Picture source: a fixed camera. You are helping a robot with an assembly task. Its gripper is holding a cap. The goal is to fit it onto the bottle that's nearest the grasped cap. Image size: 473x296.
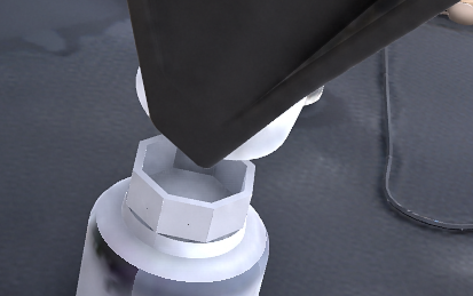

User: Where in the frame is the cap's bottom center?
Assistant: [211, 106]
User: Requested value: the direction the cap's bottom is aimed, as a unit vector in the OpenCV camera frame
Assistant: [-0.39, 0.68, 0.63]
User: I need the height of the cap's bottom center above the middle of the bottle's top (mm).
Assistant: 11.6
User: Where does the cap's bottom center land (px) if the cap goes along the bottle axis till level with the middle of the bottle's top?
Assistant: [198, 160]
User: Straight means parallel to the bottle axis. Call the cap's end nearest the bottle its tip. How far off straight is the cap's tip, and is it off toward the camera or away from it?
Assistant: 7.9°, away from the camera
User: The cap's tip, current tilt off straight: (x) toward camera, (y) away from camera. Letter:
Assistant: y
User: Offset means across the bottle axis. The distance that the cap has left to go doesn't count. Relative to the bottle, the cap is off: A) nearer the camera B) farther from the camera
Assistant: B
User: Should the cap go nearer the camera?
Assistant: Yes
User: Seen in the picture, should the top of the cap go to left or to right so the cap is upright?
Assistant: left
